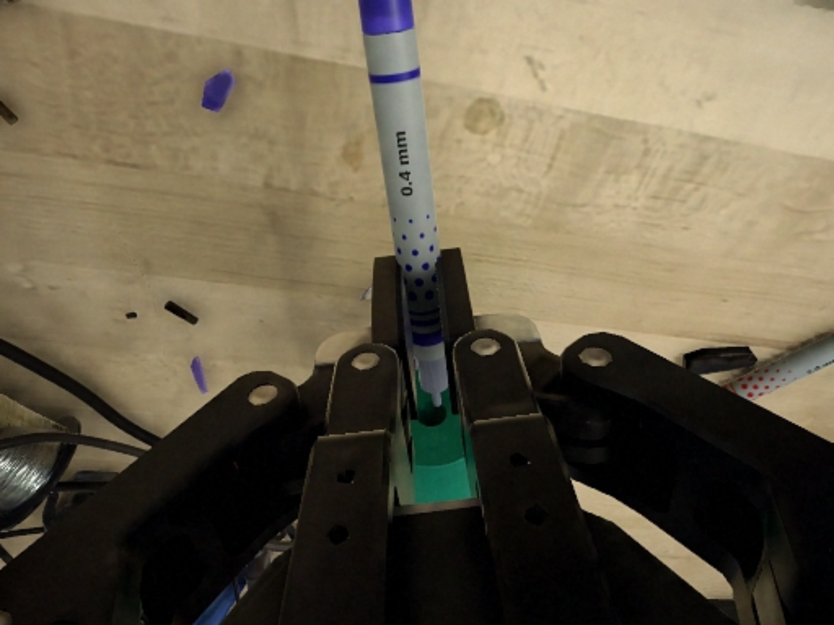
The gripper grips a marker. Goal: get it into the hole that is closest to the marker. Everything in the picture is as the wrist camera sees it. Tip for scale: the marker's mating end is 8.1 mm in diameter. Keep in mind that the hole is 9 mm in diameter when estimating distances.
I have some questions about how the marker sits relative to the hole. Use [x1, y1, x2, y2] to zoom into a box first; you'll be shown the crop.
[350, 290, 520, 460]
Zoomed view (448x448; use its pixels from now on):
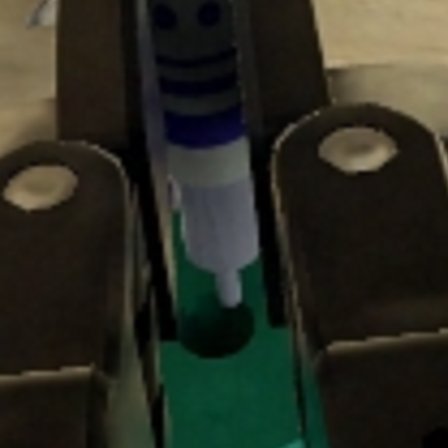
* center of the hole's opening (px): [214, 325]
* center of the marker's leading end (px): [231, 303]
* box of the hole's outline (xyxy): [174, 292, 255, 358]
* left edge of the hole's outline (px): [174, 328]
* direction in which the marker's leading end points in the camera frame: [0.11, 0.83, 0.54]
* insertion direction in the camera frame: [0.08, 0.71, 0.70]
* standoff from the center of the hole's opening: 3.7 mm
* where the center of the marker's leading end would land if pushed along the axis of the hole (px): [232, 323]
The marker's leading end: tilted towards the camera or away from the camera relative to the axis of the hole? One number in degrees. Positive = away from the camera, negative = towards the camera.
-11
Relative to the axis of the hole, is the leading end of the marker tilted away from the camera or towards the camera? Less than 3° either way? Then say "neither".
towards
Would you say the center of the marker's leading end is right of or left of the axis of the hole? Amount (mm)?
2.0 mm right
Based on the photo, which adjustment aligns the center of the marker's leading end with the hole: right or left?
left
